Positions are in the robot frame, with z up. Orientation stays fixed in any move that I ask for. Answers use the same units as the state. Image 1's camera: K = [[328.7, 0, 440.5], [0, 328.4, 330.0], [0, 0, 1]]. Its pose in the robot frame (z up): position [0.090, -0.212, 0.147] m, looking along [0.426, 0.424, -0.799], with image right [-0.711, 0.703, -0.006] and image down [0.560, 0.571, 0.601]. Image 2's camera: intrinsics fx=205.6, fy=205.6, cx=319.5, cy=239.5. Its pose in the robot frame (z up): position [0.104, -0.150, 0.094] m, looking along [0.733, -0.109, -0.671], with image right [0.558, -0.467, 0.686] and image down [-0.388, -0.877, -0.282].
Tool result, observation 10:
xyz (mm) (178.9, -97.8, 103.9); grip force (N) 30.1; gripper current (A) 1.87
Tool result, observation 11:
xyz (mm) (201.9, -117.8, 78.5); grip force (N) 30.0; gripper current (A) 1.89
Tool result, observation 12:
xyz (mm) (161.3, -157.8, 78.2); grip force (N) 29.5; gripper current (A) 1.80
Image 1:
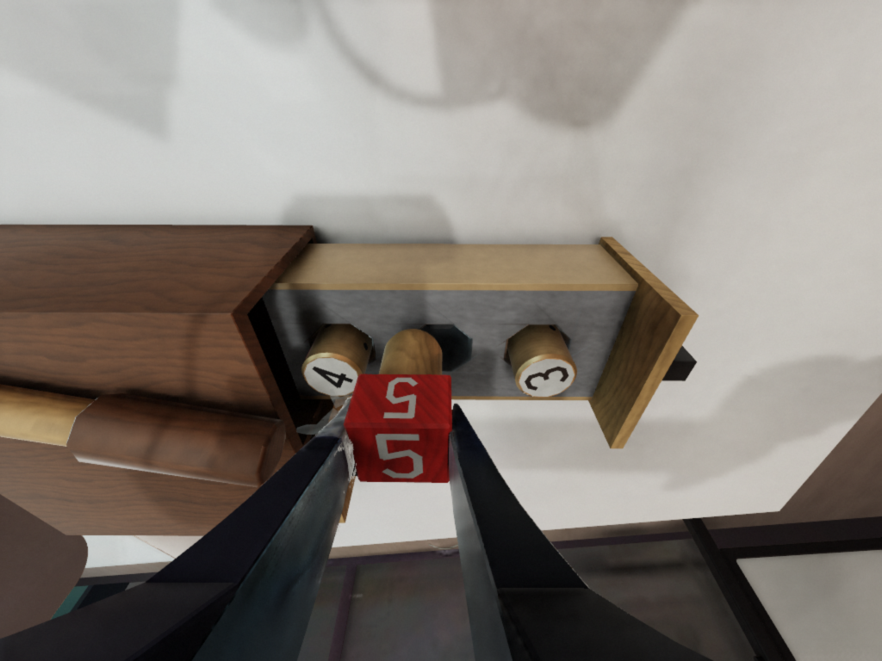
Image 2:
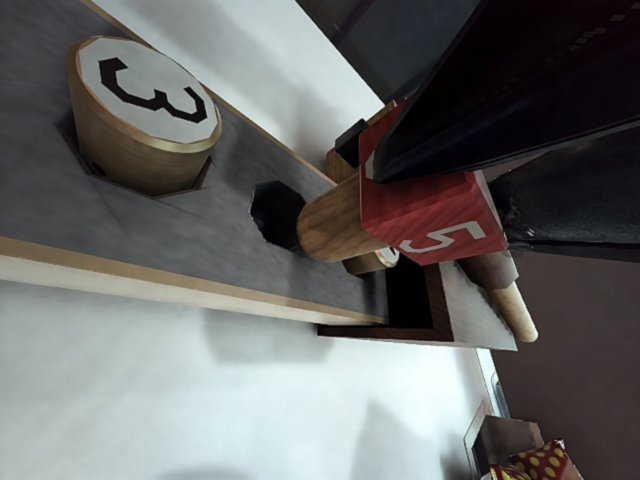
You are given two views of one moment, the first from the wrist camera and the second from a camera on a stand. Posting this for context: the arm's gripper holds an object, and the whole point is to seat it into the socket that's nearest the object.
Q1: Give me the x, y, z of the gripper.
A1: (161.3, -157.8, 78.2)

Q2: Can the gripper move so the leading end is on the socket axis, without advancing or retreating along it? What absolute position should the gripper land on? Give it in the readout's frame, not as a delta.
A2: (158.5, -145.2, 78.2)

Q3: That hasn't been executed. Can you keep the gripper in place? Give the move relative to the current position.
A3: (0.0, 0.0, 0.0)

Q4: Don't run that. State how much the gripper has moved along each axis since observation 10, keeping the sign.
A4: (-17.6, -60.0, -25.7)
